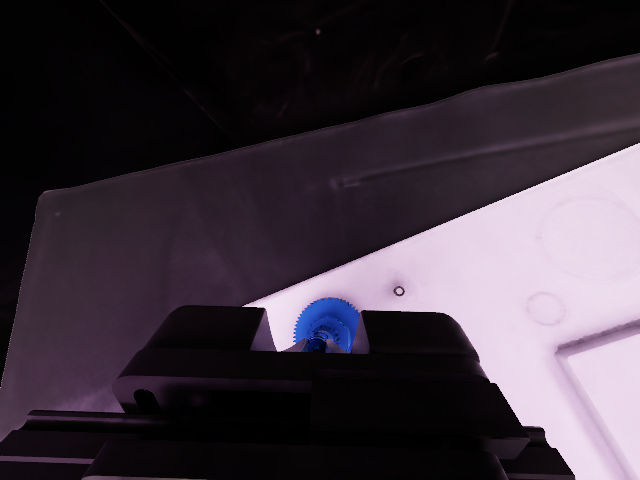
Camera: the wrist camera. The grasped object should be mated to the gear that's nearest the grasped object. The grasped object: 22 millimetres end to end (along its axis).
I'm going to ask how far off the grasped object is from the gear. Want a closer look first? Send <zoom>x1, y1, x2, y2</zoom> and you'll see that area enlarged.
<zoom>260, 290, 360, 390</zoom>
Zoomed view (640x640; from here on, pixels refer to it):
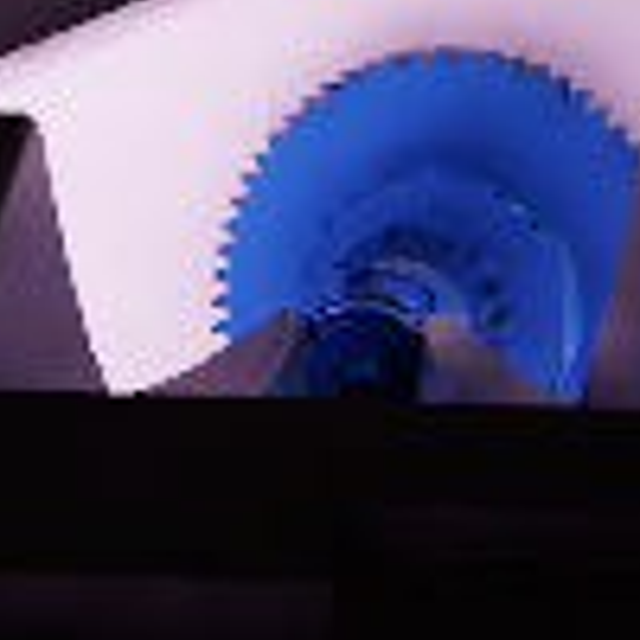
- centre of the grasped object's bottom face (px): (365, 363)
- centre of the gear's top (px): (382, 346)
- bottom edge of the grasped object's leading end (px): (365, 441)
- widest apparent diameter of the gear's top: 155 px
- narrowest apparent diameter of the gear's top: 138 px
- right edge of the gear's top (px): (454, 349)
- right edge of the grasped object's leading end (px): (436, 364)
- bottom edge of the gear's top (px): (382, 424)
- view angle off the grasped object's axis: 6 degrees
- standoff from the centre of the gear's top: 7 mm
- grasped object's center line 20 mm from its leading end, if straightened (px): (310, 403)
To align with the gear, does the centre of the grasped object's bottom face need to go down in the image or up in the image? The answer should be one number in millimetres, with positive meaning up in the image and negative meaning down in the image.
0
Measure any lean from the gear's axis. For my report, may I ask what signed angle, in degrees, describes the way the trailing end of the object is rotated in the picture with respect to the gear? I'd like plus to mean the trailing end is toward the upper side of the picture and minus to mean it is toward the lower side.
+4°
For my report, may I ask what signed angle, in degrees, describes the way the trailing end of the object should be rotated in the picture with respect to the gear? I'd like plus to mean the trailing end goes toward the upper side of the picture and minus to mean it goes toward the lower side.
-4°
